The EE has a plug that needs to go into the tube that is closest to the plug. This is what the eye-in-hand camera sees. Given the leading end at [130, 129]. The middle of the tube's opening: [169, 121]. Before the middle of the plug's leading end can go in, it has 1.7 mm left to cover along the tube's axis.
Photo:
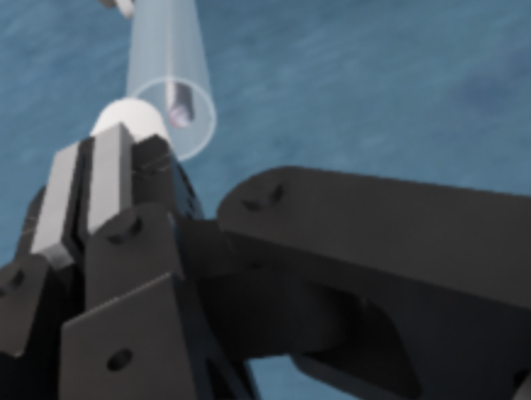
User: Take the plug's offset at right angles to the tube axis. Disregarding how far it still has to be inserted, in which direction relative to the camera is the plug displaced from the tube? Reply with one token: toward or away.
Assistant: away
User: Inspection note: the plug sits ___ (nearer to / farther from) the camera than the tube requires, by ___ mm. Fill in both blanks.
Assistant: Farther from, 1.3 mm
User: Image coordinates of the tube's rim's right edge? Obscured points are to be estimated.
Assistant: [211, 122]
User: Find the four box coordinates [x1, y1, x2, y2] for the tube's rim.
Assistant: [128, 82, 210, 158]
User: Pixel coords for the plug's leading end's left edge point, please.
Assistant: [96, 129]
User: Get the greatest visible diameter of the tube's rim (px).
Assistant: 82 px
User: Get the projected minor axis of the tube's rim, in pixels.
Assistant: 75 px
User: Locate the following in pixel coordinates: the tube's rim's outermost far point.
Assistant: [168, 158]
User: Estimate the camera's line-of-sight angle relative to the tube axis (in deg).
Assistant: 23 deg
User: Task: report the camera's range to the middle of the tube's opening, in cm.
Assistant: 16.1 cm
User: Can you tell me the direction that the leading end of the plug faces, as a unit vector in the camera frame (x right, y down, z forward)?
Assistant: [0.01, -0.49, 0.87]
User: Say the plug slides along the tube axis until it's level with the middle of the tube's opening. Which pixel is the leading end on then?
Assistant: [130, 126]
